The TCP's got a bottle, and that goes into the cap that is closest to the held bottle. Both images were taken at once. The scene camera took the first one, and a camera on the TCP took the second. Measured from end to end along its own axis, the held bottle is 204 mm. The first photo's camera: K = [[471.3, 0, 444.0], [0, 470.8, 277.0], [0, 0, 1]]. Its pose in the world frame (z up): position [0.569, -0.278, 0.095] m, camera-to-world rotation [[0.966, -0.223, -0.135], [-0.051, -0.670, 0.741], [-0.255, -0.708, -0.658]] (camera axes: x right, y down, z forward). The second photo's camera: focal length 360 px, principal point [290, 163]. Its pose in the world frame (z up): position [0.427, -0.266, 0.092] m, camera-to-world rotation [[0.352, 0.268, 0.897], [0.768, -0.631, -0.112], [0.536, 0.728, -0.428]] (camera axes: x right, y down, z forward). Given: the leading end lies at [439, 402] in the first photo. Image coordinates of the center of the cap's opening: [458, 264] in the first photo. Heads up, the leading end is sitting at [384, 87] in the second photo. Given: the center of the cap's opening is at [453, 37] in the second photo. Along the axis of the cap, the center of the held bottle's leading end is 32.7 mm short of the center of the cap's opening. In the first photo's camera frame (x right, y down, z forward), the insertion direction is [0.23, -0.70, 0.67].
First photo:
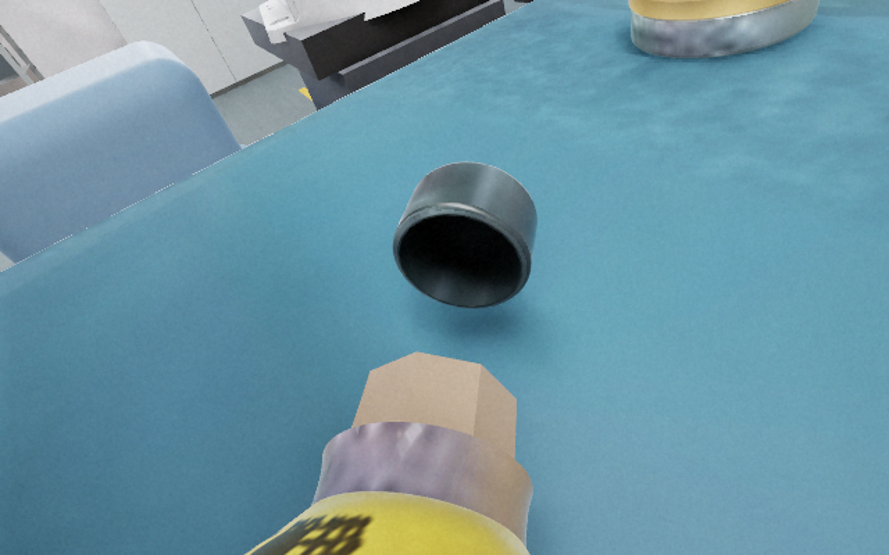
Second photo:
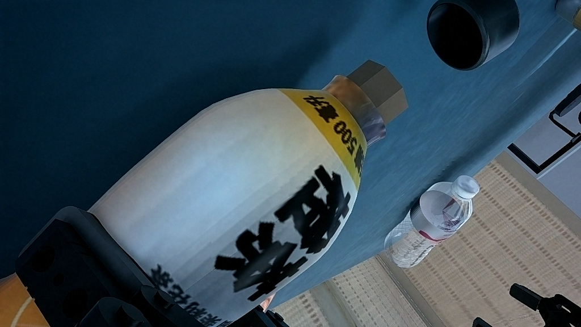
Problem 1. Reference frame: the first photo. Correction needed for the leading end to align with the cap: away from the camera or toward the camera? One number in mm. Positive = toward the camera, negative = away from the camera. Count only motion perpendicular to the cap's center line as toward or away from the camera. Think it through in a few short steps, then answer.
The first photo: leading end at [439, 402], cap at [458, 264]
The second photo: leading end at [384, 87], cap at [453, 37]
Let g be the gap along the axis, d the offset away from the first photo's camera, and s the offset to the right in the first photo
s ≈ 3.4 mm
In the first photo it looks 21.9 mm out along the axis: 0.71 g + 0.7 d - 0.02 s = 21.9
In the second photo it looks 2.3 mm across the axis (down is positive): -1.0 d + 0.08 s = 2.3
Solving: g = 32.9 mm, d = -2.0 mm
Answer: -2.0
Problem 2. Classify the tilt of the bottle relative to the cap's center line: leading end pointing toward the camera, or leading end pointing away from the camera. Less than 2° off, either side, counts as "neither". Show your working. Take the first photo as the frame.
If it were straight, the bottle would be seen about 62° from end-on
It's seen about 57° from end-on
Its back end leans 62 - 57 = 5° toward the camera, so its leading end points away from the camera
Answer: Away
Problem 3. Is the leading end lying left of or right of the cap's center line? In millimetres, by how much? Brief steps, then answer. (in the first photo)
Leading end at [439, 402], cap at [458, 264]
Gap along the axis ≈ 32.7 mm
Pushed straight in, it lands at [476, 262]
Its miss has a component of 16.4 px right
Scale that way ≈ 4.81 px/mm
Offset = 16.4 / 4.81 = 3.4 mm
Answer: Right, 3.4 mm
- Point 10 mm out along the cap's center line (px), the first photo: [448, 299]
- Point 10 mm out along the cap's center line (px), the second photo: [432, 49]
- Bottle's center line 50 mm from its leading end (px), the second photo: [281, 168]
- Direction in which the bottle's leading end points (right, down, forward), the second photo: [0.78, -0.62, 0.08]
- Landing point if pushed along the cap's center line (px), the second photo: [451, 45]
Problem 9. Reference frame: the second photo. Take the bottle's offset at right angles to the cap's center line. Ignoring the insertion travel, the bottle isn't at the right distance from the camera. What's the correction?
Bring it closer to the camera.
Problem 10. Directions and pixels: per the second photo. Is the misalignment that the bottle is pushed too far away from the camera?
Yes
